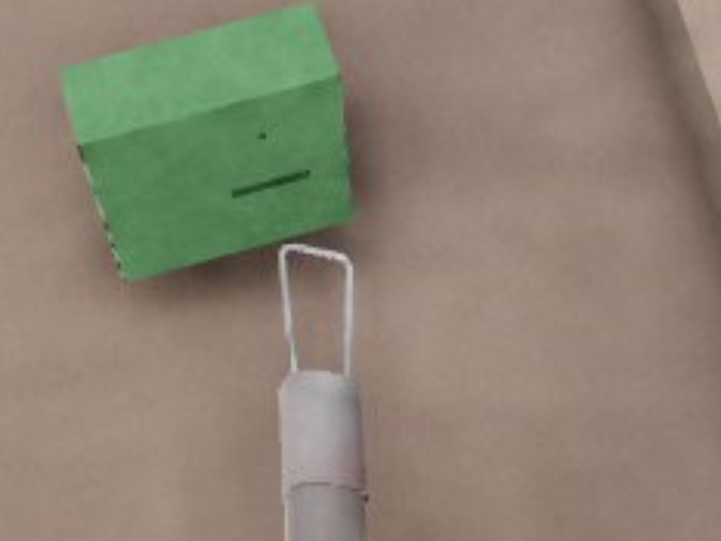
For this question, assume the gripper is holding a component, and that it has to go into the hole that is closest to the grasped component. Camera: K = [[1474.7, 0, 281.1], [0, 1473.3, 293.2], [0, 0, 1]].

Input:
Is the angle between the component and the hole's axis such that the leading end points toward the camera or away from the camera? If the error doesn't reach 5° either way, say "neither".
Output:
away
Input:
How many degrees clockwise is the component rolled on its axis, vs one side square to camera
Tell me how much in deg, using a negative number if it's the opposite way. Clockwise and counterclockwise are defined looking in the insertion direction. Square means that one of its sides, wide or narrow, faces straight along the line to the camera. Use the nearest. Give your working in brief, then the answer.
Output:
Across its leading end, its midline runs from [282, 241] to [347, 254]
Square to the camera, that would run from [280, 249] to [349, 246]
So it's rolled about 20° clockwise
So: 20
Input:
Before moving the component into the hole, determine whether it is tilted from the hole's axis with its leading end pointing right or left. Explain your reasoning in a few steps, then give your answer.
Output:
Leading end at [315, 248]
50 mm back along its center line: [326, 512]
If it were straight, that would be at [408, 520]
The difference has a component of 75.0 px left
At about 7.0 px/mm, that's 75.0 / 7.0 = 10.7 mm
Its tail end leans asin(10.7 / 50) = 12° that way, so its leading end points right
So: right
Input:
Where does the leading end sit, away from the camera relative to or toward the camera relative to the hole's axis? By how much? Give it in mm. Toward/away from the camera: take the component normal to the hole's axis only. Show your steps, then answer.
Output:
Leading end at [315, 248], hole at [271, 184]
Gap along the axis ≈ 14.4 mm
Pushed straight in, it lands at [292, 181]
Its miss has a component of 3.8 px away from the camera
Scale that way ≈ 3.56 px/mm
Offset = 3.8 / 3.56 = 1.1 mm
So: away, 1.1 mm
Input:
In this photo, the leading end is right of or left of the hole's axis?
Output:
right
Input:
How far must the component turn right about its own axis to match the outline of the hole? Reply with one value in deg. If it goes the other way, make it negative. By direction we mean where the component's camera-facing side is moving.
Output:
-24
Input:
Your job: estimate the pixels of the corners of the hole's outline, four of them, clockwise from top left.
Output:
[230, 191], [310, 169], [311, 176], [232, 198]
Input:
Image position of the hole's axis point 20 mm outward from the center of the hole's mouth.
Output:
[303, 279]
